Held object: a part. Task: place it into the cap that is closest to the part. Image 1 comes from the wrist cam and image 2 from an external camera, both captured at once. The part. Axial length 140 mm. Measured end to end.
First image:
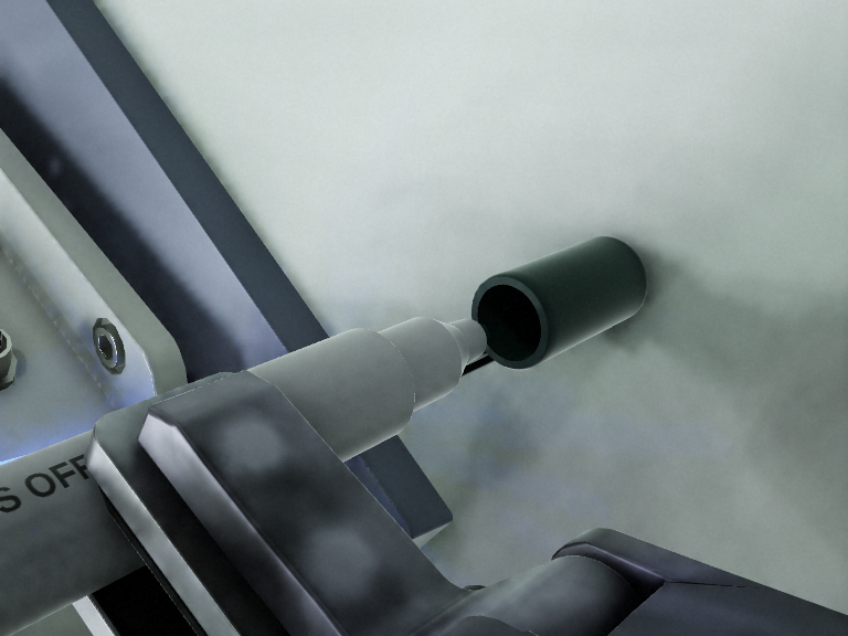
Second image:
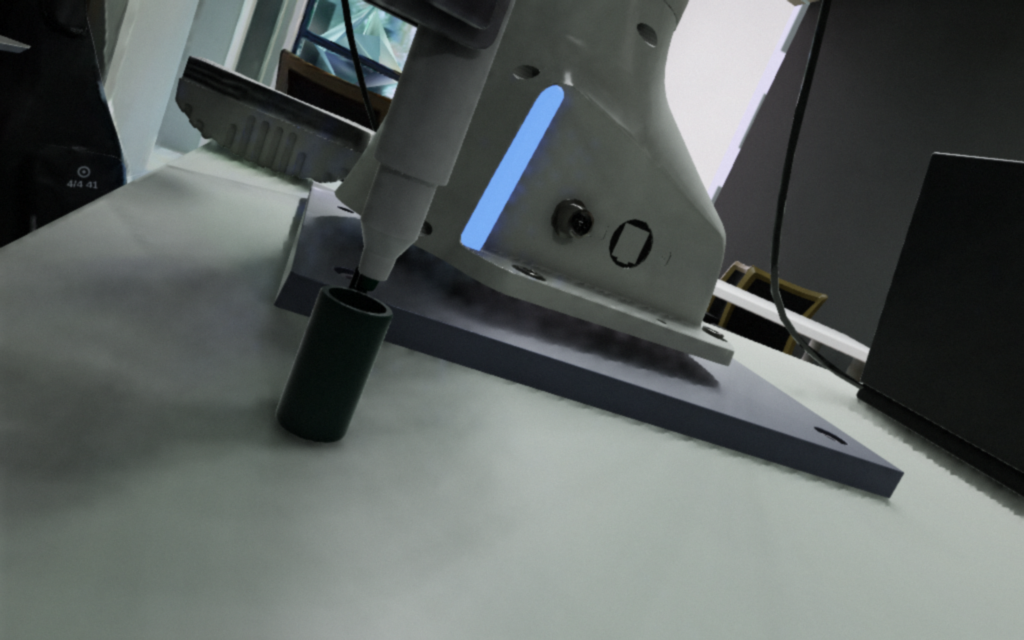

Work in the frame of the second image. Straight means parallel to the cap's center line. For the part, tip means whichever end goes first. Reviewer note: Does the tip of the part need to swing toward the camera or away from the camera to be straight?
The tip needs to swing 4.6° toward the camera.
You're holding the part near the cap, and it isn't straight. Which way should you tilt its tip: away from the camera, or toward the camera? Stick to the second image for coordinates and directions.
toward
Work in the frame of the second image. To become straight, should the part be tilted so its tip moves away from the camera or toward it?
It should be tilted so its tip moves toward the camera.
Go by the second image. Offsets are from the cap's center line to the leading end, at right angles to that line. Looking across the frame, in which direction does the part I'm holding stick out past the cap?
To the right.
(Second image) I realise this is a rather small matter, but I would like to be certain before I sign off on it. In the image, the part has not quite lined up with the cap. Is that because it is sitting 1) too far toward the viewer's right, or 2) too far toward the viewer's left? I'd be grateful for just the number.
1
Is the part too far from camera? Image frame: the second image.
Yes
